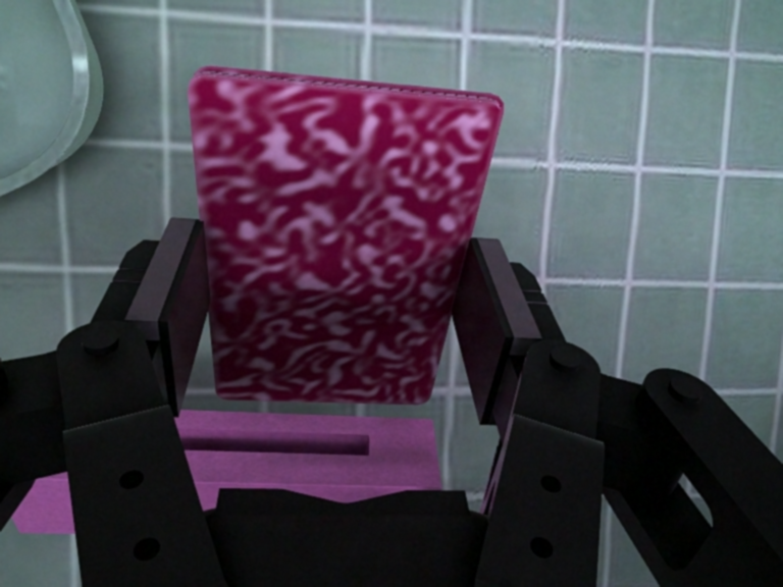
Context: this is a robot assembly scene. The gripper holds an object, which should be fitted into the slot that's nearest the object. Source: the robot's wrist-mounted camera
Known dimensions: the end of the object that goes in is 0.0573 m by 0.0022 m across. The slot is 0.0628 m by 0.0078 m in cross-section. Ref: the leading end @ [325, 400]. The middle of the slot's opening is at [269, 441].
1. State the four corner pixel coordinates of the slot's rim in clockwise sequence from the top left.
[168, 428], [369, 434], [370, 455], [162, 449]
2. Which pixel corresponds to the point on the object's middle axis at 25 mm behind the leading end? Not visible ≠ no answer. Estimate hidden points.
[330, 334]
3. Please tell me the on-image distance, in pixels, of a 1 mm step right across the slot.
3.3
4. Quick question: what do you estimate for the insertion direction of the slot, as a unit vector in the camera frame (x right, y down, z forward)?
[-0.14, 0.74, 0.66]
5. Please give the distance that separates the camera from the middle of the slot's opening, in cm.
20.1 cm
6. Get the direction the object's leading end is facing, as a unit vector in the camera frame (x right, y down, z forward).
[-0.13, 0.75, 0.64]
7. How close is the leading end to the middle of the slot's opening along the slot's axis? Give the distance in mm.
32.4 mm
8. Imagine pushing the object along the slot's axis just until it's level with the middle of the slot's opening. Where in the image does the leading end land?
[318, 466]
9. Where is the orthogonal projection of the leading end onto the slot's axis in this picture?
[270, 373]
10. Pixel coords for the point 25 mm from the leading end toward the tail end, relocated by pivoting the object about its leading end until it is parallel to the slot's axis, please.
[332, 335]
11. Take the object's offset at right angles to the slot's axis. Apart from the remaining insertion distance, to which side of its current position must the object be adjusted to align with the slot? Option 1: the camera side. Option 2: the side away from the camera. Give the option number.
2
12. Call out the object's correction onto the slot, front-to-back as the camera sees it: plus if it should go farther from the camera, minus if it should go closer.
+8.6 mm
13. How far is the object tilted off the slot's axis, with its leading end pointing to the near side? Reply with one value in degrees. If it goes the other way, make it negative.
1
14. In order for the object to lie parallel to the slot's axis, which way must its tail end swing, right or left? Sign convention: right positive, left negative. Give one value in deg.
1
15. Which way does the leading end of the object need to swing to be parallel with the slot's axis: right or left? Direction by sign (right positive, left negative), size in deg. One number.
-1
